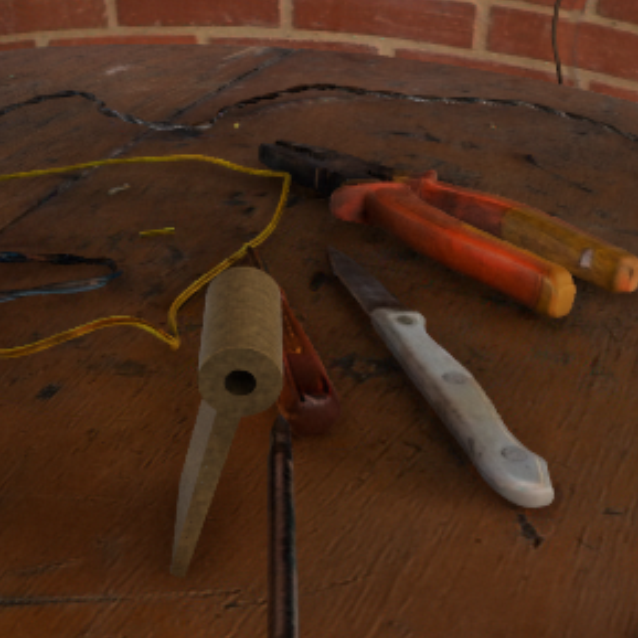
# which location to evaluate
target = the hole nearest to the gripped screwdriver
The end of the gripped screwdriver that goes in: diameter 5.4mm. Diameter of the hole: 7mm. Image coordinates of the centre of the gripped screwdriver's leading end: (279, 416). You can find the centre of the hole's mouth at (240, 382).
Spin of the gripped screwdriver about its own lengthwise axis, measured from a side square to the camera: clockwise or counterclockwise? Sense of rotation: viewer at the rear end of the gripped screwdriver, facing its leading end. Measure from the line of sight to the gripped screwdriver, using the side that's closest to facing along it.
clockwise
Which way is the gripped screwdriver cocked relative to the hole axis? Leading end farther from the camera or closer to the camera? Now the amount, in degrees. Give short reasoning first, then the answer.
Leading end at (279, 416)
50 mm back along its center line: (282, 564)
If it were straight, that would be at (282, 578)
The difference has a component of 13.0 px closer to the camera
At about 3.87 px/mm, that's 13.0 / 3.87 = 3.4 mm
Its rear end leans asin(3.4 / 50) = 4° that way, so its leading end points farther from the camera
So: 4° farther
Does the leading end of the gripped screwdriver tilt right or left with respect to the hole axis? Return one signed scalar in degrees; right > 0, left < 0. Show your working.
Leading end at (279, 416)
50 mm back along its center line: (282, 564)
If it were straight, that would be at (282, 578)
The difference has a component of 0.1 px left
At about 5.59 px/mm, that's 0.1 / 5.59 = 0.0 mm
Its rear end leans asin(0.0 / 50) = 0° that way
So: 0
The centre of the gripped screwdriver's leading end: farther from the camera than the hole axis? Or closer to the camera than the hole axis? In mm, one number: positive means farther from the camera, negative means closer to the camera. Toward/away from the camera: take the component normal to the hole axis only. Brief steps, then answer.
Leading end at (279, 416), hole at (240, 382)
Gap along the axis ≈ 3.8 mm
Pushed straight in, it lands at (279, 406)
Its miss has a component of 23.3 px farther from the camera
Scale that way ≈ 3.66 px/mm
Offset = 23.3 / 3.66 = 6.4 mm
So: 6.4
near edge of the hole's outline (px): (239, 369)
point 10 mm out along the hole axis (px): (239, 408)
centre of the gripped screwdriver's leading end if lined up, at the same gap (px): (239, 392)
